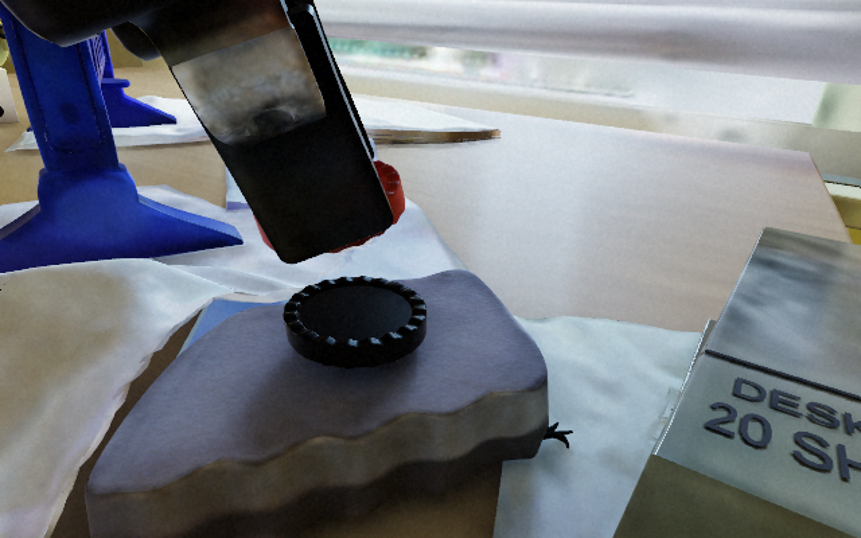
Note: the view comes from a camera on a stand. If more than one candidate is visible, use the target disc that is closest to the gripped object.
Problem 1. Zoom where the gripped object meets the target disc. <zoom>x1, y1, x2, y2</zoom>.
<zoom>140, 100, 460, 420</zoom>
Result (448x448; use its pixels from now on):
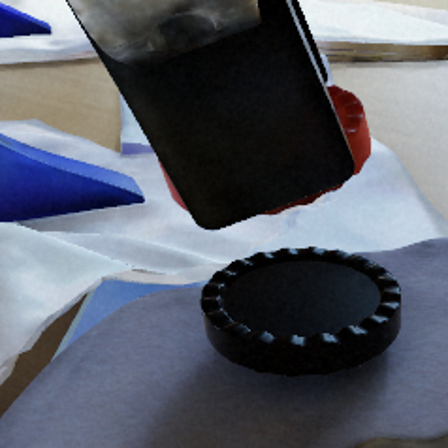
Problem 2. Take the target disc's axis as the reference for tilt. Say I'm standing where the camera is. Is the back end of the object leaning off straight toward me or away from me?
Toward
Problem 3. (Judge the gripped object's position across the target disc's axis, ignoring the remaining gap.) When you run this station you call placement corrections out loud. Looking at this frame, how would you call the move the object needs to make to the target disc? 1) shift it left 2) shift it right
2
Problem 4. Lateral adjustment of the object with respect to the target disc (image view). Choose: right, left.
Right
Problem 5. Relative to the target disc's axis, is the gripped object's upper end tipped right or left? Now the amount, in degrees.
left, 12°
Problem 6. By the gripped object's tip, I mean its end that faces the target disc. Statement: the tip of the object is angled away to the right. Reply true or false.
true
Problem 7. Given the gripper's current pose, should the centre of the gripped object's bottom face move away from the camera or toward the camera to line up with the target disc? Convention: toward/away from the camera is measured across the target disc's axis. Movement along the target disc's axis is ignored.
toward
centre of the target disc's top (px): x=302, y=288
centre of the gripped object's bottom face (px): x=272, y=163
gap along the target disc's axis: 19.0 mm
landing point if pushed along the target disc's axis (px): x=275, y=273
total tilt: 14°
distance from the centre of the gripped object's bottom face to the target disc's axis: 6.9 mm
